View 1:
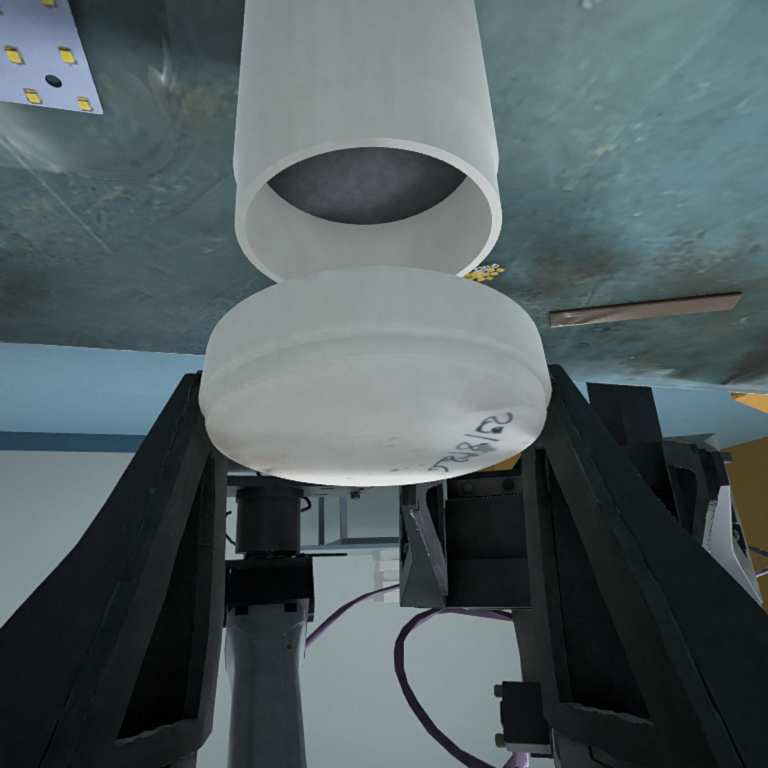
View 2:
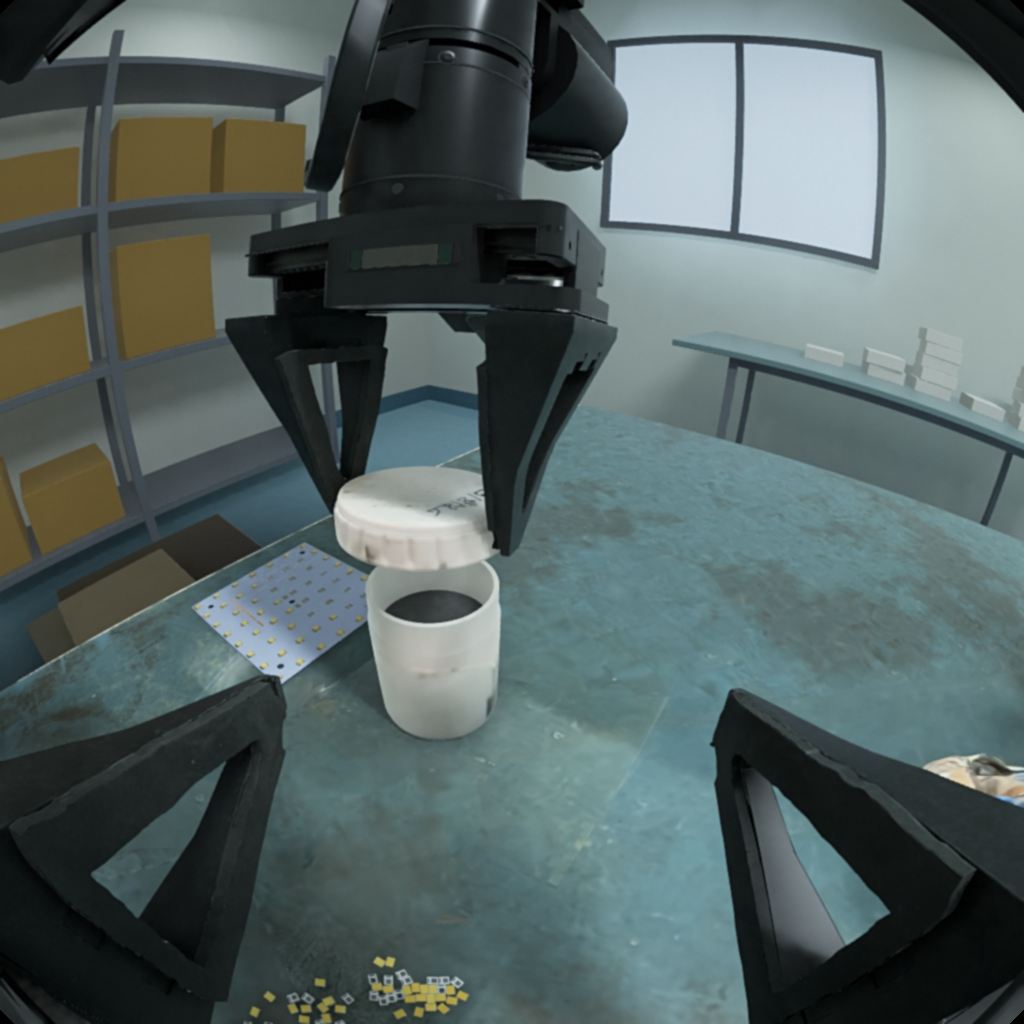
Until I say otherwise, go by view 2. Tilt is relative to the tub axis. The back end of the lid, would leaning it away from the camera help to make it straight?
No
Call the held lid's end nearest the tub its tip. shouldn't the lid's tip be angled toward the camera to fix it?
no
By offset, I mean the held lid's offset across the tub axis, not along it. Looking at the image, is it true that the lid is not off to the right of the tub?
Yes
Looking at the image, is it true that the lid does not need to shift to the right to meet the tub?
No
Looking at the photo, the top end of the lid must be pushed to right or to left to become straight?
left
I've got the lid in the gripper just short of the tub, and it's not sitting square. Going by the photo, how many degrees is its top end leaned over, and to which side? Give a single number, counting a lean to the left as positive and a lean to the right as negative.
-3°
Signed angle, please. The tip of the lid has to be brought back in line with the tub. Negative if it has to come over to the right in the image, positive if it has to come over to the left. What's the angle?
-3°
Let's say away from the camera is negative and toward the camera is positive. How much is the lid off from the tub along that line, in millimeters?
+4 mm
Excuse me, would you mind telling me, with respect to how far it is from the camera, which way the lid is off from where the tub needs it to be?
Too near the camera
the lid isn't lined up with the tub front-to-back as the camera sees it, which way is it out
forward, toward the camera
